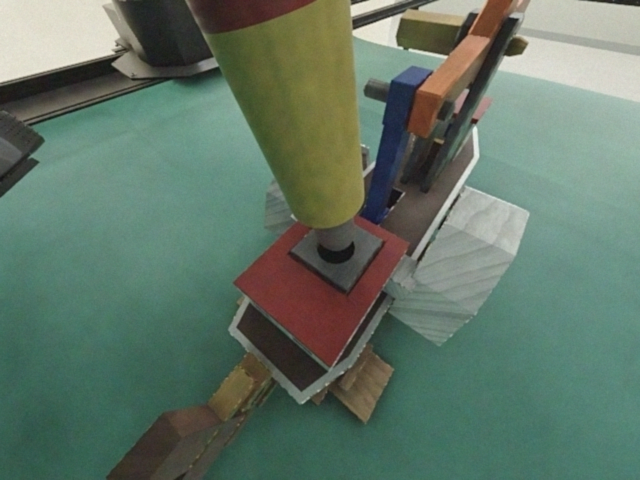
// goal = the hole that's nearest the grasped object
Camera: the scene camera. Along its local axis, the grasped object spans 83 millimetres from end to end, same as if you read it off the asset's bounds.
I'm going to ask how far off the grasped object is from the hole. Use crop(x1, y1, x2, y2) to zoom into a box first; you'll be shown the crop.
crop(260, 90, 490, 320)
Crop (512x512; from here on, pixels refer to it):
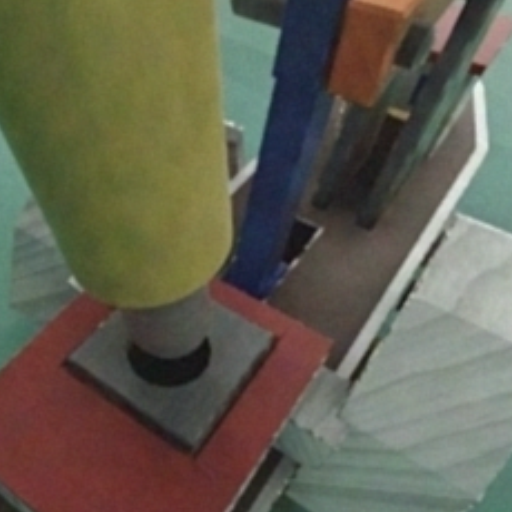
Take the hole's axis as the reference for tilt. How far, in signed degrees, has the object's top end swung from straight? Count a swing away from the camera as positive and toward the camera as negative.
-2°
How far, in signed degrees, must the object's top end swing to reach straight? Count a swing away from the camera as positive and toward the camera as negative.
+2°
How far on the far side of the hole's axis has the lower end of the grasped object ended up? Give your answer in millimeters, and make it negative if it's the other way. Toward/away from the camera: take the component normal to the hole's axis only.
1.9
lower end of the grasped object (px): (172, 328)
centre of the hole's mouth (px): (168, 349)
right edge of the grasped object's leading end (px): (210, 327)
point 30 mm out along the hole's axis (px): (178, 217)
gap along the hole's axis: 3.7 mm
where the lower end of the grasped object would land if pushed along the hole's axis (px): (171, 340)
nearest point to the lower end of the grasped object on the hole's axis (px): (169, 337)
